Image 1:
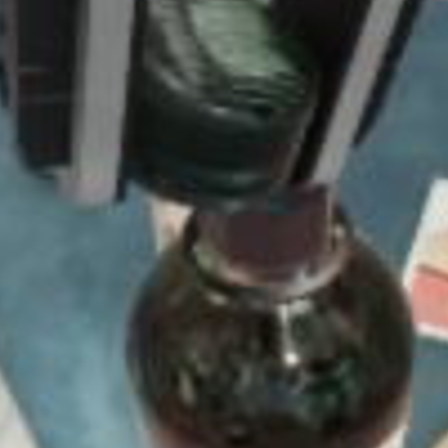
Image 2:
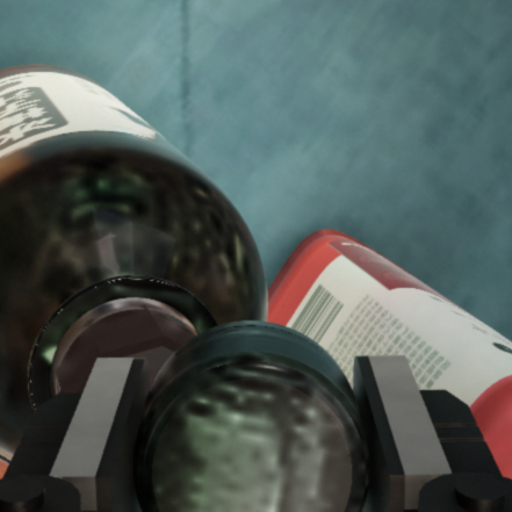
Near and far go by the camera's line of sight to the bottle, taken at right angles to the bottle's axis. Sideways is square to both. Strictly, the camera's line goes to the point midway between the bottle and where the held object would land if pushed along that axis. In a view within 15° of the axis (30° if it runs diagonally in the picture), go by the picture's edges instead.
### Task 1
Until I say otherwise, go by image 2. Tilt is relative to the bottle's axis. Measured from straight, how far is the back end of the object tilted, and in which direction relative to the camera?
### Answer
12°, toward the camera
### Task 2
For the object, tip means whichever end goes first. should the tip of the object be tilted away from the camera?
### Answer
no
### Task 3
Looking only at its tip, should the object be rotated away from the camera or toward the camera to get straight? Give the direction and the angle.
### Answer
Toward the camera, 12°
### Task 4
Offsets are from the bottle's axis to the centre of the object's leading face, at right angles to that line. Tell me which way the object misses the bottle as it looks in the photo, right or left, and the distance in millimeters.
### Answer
Right, 11.7 millimeters
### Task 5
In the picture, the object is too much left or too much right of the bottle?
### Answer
Too much right
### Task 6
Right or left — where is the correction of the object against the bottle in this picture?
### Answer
Left
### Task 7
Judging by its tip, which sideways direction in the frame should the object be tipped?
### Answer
Left
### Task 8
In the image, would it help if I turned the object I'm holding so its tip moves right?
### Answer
No
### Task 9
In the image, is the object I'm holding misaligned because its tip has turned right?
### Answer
Yes
